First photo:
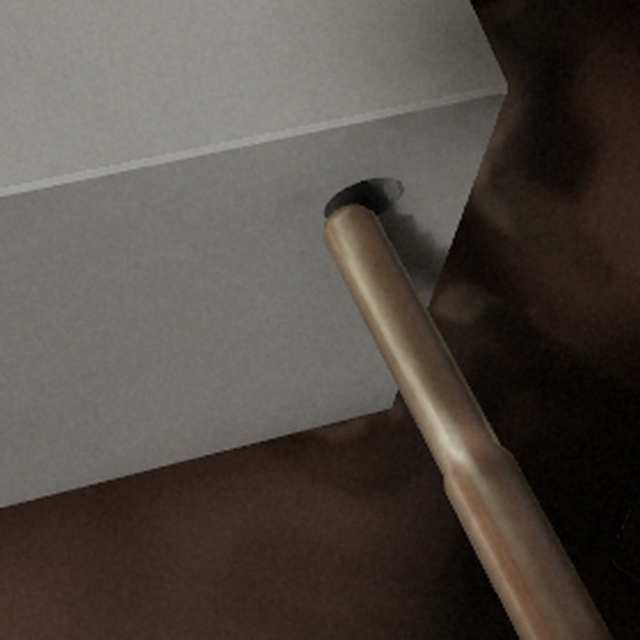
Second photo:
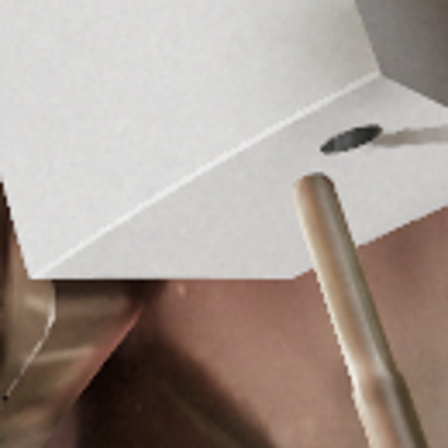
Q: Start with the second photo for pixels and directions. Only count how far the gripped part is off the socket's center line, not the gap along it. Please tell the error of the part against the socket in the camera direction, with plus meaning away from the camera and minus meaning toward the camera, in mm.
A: -3.6 mm

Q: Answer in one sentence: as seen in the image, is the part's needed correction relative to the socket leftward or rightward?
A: Its needed correction is rightward.

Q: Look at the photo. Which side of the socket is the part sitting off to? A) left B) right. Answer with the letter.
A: A

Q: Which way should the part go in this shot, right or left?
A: It should go right.

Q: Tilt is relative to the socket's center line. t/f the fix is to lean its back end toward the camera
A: false

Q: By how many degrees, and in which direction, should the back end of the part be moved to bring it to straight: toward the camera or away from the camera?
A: 10°, away from the camera

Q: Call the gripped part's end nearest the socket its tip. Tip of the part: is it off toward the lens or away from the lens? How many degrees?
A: Away from the lens, 10°
